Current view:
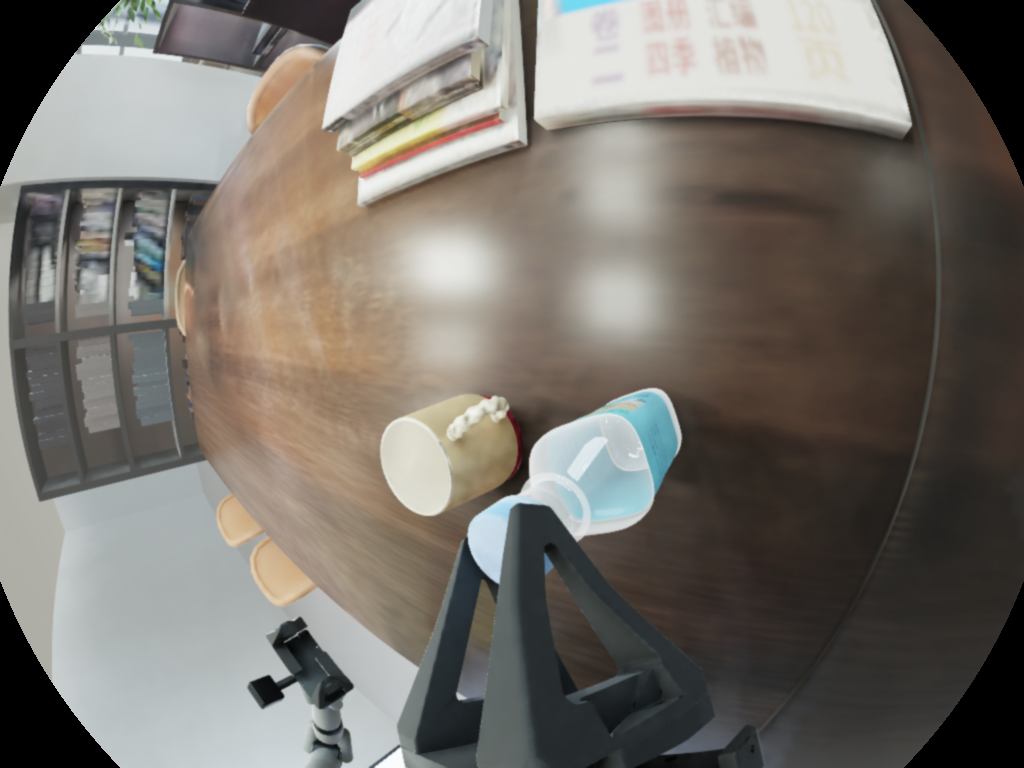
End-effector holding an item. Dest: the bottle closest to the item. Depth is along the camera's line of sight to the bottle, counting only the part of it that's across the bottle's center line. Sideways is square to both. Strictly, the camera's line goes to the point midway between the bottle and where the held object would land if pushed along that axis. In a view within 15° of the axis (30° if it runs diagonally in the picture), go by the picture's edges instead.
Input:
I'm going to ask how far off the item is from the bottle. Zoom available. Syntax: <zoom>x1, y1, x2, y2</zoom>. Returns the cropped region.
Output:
<zoom>450, 430, 600, 580</zoom>
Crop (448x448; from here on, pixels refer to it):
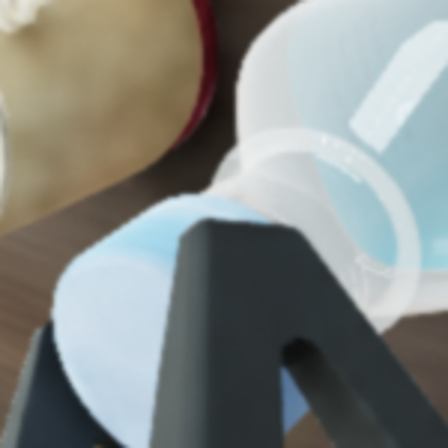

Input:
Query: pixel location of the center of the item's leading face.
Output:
(230, 307)

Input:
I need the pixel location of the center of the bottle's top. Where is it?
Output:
(246, 293)

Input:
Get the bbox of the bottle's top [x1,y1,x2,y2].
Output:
[157, 194, 344, 386]

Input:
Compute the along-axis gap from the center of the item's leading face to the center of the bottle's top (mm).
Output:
4.7 mm

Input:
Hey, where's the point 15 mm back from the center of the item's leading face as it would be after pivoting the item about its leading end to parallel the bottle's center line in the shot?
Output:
(158, 366)

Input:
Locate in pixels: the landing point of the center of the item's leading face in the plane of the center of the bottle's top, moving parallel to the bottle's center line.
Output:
(251, 290)

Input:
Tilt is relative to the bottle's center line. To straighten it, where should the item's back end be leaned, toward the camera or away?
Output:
It should be leaned toward the camera.

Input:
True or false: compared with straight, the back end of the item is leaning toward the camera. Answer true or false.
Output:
false

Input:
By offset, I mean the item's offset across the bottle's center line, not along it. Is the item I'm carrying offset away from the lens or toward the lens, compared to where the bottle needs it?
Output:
It's offset toward the lens.

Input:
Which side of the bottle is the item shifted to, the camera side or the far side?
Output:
The camera side, 0.8 mm.
